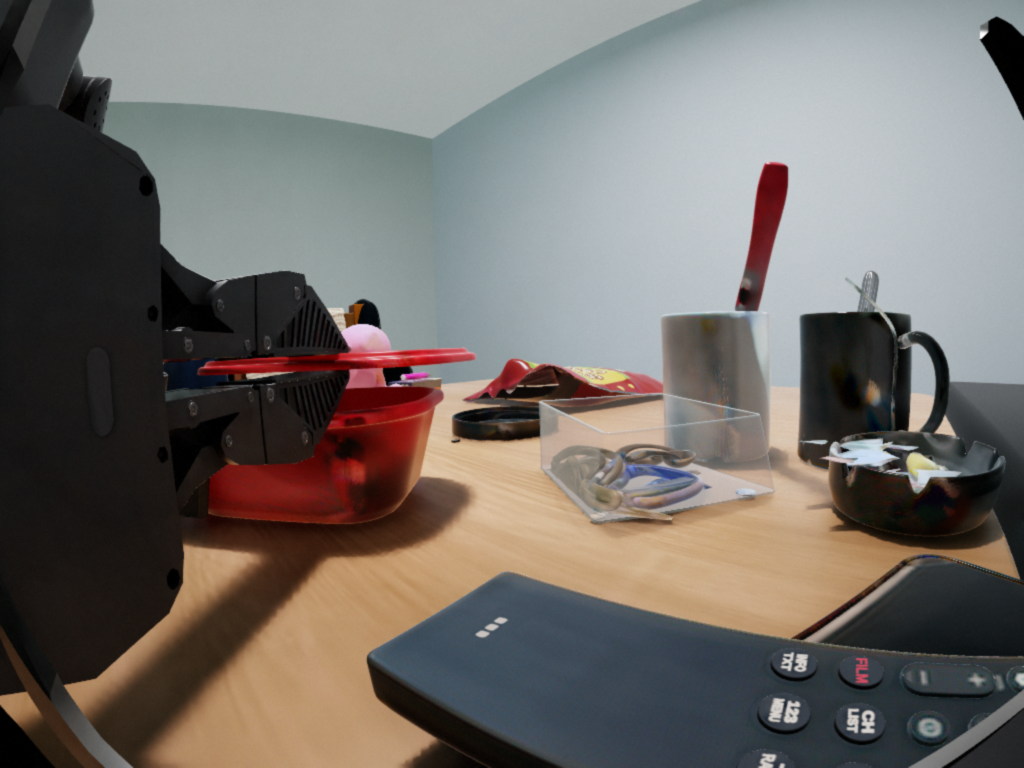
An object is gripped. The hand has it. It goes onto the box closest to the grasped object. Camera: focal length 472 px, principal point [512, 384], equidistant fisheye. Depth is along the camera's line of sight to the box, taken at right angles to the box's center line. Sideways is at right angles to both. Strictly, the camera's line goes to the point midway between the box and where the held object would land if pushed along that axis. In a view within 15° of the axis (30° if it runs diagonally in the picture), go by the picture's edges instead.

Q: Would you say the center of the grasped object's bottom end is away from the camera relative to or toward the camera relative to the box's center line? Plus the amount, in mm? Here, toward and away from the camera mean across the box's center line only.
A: Hard to tell from this view: somewhere between 19 mm toward and 3 mm away. A closer look or another angle would help.

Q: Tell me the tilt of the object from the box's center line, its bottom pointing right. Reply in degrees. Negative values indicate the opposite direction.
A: -1
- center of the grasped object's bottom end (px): [332, 366]
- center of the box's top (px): [294, 399]
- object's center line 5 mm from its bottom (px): [332, 357]
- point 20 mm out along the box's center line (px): [291, 363]
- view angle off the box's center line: 85 degrees
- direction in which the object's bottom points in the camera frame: [0.03, 1.00, 0.08]
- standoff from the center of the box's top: 17 mm
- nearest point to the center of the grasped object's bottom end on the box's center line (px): [292, 369]
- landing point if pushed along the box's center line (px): [335, 396]
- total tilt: 1 degree
